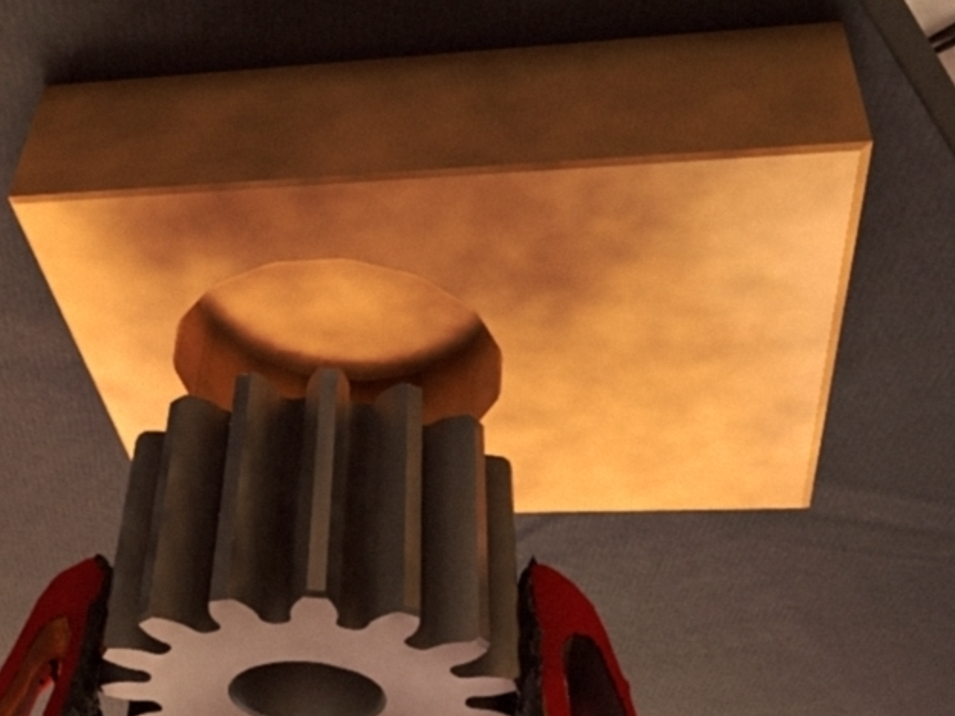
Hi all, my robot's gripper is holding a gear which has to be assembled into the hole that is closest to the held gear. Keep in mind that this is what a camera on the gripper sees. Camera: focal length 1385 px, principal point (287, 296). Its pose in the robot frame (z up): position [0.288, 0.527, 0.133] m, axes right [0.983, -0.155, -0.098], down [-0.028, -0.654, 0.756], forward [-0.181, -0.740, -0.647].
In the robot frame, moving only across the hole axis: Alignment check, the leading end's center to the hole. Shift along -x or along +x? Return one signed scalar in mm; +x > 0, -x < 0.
-2.4
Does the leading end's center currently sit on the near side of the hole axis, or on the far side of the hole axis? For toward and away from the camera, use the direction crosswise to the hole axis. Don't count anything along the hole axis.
Near side
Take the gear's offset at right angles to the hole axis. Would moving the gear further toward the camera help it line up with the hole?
No
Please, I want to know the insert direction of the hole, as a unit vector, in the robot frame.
[0.00, 0.00, -1.00]
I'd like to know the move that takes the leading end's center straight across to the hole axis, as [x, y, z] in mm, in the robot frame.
[-2.4, -15.7, 0.0]
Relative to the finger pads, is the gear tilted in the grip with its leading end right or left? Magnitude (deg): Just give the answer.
Left, 0.4°
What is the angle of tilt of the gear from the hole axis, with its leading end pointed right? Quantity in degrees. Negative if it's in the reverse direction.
-1.6
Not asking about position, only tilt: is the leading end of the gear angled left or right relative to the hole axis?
Left
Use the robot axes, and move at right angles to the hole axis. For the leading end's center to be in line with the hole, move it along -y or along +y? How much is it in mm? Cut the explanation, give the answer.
-y, 15.7 mm
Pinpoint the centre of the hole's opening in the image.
(336, 370)
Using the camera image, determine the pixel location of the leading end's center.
(321, 481)
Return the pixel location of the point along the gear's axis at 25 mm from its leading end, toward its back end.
(307, 693)
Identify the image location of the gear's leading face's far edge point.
(312, 574)
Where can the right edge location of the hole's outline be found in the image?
(502, 386)
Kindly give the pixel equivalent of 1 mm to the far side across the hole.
4.6
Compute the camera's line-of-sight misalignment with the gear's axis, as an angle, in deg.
57.4°
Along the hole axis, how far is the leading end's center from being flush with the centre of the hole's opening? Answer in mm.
27.9 mm
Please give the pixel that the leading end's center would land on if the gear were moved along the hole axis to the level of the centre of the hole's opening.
(339, 292)
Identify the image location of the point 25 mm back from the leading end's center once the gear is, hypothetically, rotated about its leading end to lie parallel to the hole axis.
(300, 692)
